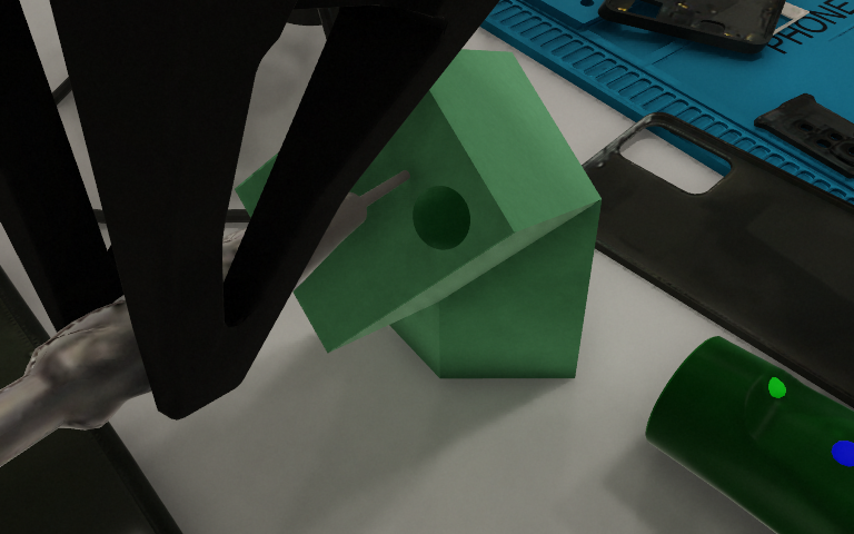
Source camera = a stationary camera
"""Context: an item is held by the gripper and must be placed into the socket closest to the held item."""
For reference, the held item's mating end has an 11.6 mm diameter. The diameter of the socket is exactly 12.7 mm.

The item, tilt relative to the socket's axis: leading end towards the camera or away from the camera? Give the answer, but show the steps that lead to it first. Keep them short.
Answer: Leading end at (405, 175)
50 mm back along its center line: (232, 283)
If it were straight, that would be at (243, 206)
The difference has a component of 37.5 px away from the camera
At about 5.03 px/mm, that's 37.5 / 5.03 = 7.5 mm
Its back end leans asin(7.5 / 50) = 9° that way, so its leading end points towards the camera
=> towards
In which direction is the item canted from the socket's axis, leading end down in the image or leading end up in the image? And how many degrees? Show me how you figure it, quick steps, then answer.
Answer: Leading end at (405, 175)
50 mm back along its center line: (232, 283)
If it were straight, that would be at (243, 206)
The difference has a component of 72.5 px down in the image
At about 6.53 px/mm, that's 72.5 / 6.53 = 11.1 mm
Its back end leans asin(11.1 / 50) = 13° that way, so its leading end points up in the image
=> up, 13 degrees
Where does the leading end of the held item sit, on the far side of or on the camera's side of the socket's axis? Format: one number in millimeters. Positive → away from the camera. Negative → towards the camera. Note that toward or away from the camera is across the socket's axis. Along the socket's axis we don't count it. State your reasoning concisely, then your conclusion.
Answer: Leading end at (405, 175), socket at (441, 218)
Gap along the axis ≈ 1.1 mm
Pushed straight in, it lands at (408, 174)
Its miss has a component of 21.6 px away from the camera
Scale that way ≈ 4.44 px/mm
Offset = 21.6 / 4.44 = 4.9 mm
=> 4.9
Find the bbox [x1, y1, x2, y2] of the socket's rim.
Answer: [412, 185, 470, 249]
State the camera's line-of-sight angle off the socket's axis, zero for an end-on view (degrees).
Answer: 28 degrees
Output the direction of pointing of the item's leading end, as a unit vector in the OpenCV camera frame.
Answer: [0.53, -0.41, 0.74]
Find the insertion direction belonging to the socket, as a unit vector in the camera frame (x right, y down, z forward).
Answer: [0.47, -0.18, 0.87]
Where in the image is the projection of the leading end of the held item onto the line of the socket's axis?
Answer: (438, 218)
